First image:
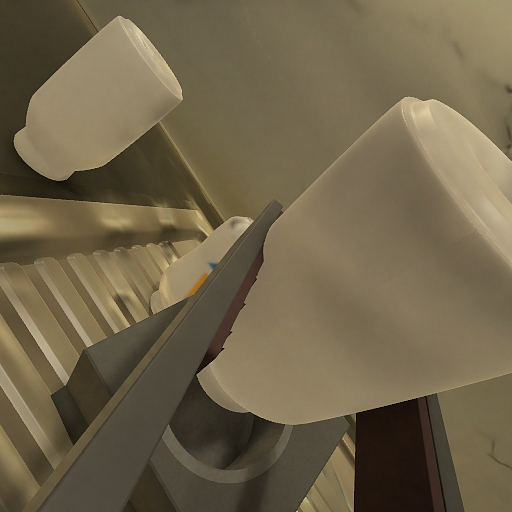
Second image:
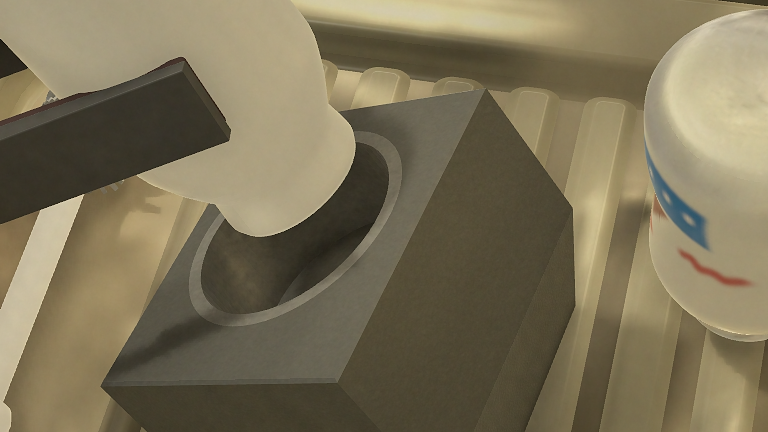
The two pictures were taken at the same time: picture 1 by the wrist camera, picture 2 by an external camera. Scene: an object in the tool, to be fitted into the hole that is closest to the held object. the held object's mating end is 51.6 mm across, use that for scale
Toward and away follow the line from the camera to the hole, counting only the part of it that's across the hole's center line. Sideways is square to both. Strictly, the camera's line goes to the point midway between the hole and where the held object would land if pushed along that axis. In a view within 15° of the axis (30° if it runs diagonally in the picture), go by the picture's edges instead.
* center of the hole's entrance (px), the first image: (230,387)
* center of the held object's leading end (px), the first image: (236,360)
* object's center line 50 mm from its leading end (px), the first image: (324,308)
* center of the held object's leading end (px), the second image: (294,179)
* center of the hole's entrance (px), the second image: (293,225)
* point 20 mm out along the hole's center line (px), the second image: (244,169)
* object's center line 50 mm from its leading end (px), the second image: (164,34)
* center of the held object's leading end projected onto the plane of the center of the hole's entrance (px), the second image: (314,203)
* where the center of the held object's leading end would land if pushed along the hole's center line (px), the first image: (226,367)

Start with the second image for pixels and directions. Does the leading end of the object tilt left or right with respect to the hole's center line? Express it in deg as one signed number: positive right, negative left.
+2

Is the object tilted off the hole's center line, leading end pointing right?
yes

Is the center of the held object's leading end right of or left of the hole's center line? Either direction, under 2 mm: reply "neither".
right

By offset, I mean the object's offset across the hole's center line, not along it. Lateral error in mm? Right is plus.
7.4 mm

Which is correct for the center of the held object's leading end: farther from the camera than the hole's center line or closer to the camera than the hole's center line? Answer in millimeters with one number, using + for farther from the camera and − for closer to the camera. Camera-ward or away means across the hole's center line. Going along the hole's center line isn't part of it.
+1.4
